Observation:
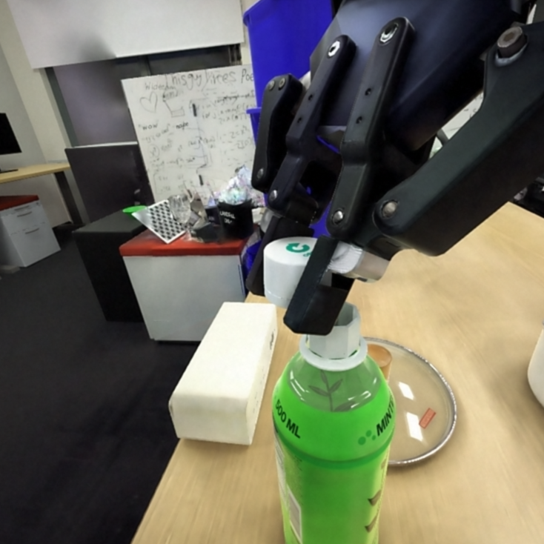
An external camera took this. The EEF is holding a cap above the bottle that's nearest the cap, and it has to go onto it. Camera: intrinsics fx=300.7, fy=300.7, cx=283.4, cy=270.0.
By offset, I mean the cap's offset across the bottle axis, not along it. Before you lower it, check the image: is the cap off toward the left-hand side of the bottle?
Yes
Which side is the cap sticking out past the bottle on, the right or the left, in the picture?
left
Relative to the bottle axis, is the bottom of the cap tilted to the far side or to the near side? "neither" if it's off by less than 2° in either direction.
neither
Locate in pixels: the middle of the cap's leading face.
[298, 292]
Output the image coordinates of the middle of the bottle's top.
[333, 312]
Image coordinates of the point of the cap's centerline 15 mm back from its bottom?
[299, 260]
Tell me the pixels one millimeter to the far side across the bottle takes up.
1.3
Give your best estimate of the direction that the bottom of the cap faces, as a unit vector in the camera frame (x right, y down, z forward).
[0.00, 0.90, 0.45]
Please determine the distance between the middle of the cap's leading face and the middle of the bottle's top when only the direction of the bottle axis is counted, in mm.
12
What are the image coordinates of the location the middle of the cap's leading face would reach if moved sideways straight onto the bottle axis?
[333, 289]
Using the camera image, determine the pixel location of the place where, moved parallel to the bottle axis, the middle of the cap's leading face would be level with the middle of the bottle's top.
[299, 314]
